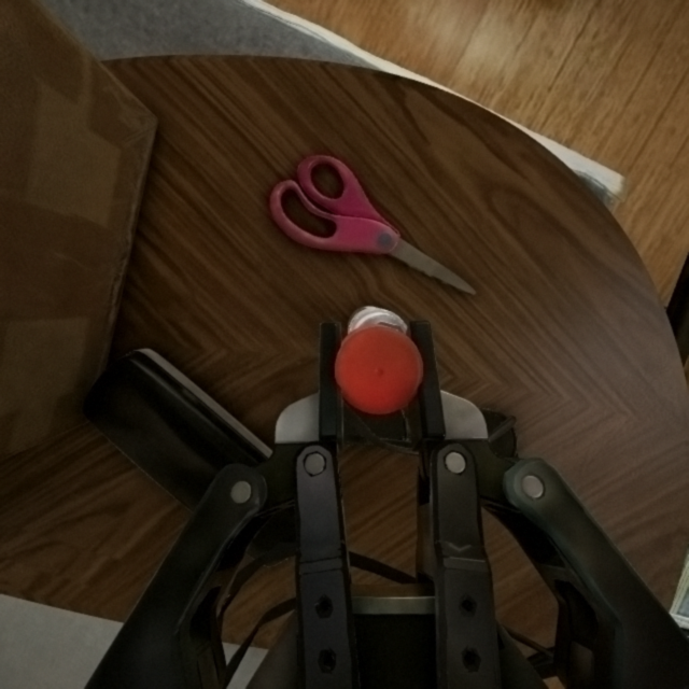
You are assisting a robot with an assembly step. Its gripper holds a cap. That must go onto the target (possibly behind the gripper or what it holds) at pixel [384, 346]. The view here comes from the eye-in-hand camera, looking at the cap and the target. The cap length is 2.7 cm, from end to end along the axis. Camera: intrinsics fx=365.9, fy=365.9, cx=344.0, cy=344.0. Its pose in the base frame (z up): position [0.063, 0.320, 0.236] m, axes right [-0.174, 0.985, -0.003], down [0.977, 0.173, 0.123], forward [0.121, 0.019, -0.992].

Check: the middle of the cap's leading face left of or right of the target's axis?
Left

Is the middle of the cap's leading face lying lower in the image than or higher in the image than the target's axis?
Lower

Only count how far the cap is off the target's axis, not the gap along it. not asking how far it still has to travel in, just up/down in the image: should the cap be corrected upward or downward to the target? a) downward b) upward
b

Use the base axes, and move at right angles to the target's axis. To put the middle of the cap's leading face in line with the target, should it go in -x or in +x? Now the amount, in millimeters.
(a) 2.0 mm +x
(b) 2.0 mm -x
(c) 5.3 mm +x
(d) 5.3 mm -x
d

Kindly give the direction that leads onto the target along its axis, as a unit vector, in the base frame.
[0.00, 0.00, -1.00]

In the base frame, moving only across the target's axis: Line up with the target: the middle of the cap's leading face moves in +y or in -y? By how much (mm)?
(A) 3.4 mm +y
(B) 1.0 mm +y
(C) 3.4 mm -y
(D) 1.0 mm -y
A

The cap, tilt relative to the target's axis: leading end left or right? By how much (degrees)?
Right, 1 deg

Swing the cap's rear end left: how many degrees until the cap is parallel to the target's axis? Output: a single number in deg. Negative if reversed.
-1

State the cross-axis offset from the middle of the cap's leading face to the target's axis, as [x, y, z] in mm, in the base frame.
[-5.3, 3.4, 0.0]
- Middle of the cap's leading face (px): (373, 360)
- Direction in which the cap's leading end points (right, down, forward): [0.01, -0.08, 1.00]
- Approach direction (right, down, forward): [0.00, -0.12, 0.99]
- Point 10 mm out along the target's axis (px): (387, 350)
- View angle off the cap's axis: 8 deg
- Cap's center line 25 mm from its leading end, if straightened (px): (379, 374)
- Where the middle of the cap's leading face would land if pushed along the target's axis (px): (372, 359)
